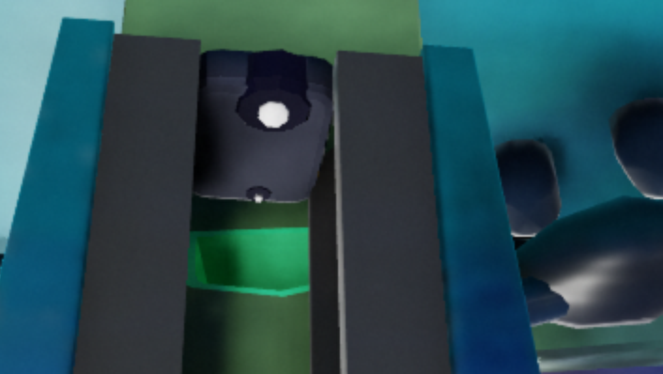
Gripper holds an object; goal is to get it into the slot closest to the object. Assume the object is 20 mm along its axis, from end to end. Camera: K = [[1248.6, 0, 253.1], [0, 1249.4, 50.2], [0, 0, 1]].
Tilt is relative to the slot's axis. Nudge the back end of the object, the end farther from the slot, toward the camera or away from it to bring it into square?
Away from it

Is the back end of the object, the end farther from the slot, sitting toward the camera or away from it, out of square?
Toward the camera

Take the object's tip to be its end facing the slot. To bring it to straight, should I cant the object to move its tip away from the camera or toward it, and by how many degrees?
Tip toward the camera, 3.1°

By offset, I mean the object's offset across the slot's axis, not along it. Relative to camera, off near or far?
Far

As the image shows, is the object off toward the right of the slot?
No

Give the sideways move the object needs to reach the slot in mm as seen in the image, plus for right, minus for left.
+1.0 mm

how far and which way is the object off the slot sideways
1.0 mm left

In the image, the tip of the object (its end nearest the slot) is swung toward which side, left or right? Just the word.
left
